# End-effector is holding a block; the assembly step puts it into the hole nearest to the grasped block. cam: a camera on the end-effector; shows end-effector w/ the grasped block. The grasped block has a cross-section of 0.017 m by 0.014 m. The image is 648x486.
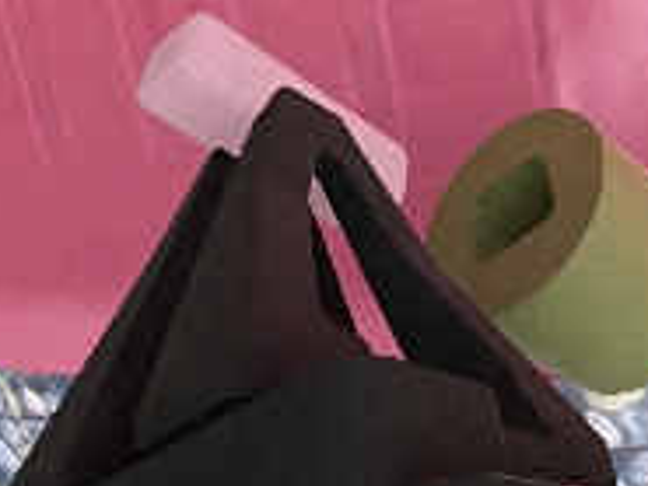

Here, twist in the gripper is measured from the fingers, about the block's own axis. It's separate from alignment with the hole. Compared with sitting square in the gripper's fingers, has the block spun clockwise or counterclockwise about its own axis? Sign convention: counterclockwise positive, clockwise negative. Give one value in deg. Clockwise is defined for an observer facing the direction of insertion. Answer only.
-9
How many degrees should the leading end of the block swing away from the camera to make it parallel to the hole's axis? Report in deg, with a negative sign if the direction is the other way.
-1
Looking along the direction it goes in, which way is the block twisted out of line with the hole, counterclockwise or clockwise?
It's twisted 12° clockwise out of line.
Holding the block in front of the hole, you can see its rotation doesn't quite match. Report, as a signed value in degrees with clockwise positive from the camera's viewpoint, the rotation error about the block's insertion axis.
+12 degrees
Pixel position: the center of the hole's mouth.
(508, 209)
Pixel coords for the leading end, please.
(380, 194)
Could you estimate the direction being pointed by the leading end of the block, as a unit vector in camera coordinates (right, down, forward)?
[0.73, 0.55, 0.41]
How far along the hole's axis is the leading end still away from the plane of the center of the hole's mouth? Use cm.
2.69 cm
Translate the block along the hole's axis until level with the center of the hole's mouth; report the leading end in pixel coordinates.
(476, 257)
